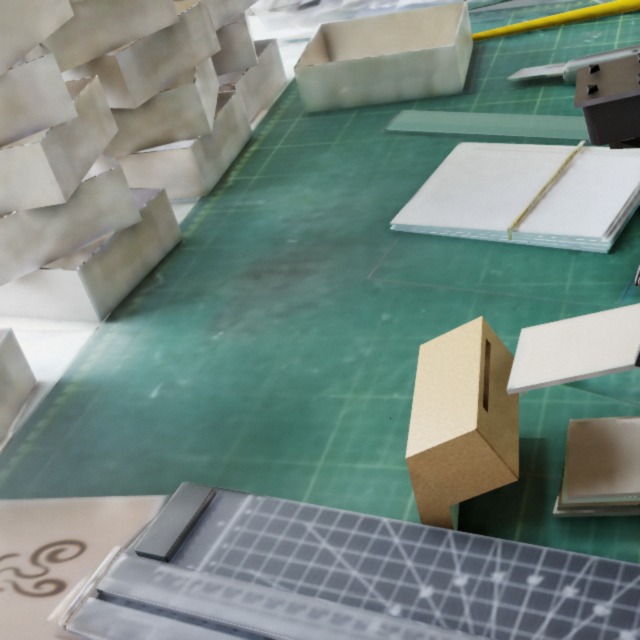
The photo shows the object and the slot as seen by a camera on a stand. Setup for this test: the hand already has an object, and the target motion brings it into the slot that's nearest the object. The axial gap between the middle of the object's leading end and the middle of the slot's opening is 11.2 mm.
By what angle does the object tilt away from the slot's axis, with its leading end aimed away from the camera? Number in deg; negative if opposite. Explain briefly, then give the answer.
If it were straight, the object would be seen about 71° from end-on
It's seen about 73° from end-on
Its tail end leans 73 - 71 = 2° further from the camera, so its leading end points nearer to the camera
=> -2

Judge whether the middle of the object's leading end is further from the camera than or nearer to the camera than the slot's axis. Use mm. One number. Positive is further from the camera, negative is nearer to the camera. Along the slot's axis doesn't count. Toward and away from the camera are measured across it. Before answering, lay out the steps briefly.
Leading end at [513, 360], slot at [486, 373]
Gap along the axis ≈ 11.2 mm
Pushed straight in, it lands at [490, 371]
Its miss has a component of 4.5 px further from the camera
Scale that way ≈ 0.87 px/mm
Offset = 4.5 / 0.87 = 5.2 mm
=> +5.2

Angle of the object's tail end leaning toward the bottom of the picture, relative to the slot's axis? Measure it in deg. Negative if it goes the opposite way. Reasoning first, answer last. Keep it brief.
Leading end at [513, 360]
30 mm back along its center line: [585, 345]
If it were straight, that would be at [579, 331]
The difference has a component of 15.3 px toward the bottom of the picture
At about 2.53 px/mm, that's 15.3 / 2.53 = 6.0 mm
Its tail end leans asin(6.0 / 30) = 12° that way, so its leading end points toward the top of the picture
=> +12

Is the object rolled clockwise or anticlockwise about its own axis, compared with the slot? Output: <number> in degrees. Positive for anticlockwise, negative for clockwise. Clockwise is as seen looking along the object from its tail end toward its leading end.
-6
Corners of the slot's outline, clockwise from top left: [485, 337], [490, 344], [487, 412], [482, 406]
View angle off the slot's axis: 69 degrees
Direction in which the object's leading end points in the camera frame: [-0.86, 0.22, 0.46]
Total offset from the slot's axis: 5.2 mm
